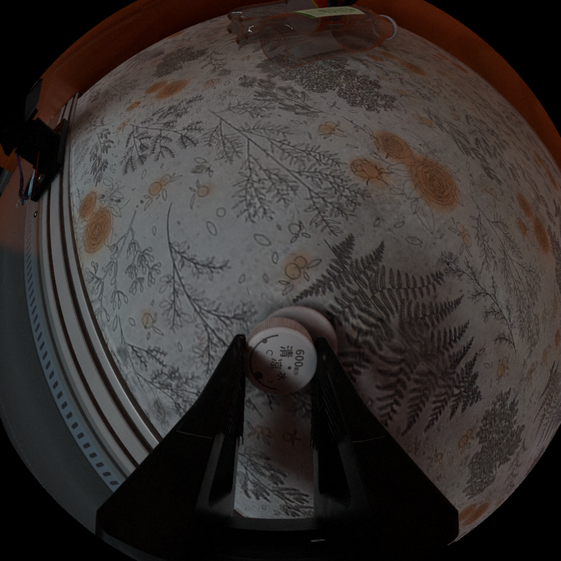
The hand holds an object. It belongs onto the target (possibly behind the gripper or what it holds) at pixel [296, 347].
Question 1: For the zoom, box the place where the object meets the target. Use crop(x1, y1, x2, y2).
crop(140, 230, 340, 430)
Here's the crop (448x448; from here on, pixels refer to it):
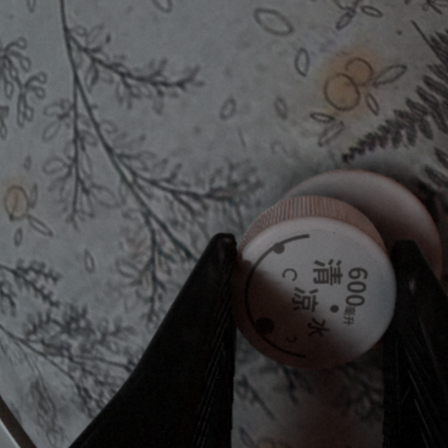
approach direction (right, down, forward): [0.06, 0.15, 0.99]
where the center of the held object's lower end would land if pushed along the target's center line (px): (313,265)
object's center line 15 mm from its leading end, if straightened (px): (305,283)
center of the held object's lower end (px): (311,268)
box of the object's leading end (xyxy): [236, 195, 386, 335]
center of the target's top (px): (349,264)
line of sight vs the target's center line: 9.0°
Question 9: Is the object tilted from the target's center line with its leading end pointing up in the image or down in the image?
up
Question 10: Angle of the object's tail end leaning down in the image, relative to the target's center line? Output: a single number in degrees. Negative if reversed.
+10.0
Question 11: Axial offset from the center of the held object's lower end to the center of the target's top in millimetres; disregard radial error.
Unclear when looking along the axis: roughly 1 to 12 mm. A side view would help.
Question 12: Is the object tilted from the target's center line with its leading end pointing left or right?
left
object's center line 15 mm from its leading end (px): (313,298)
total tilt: 11.1°
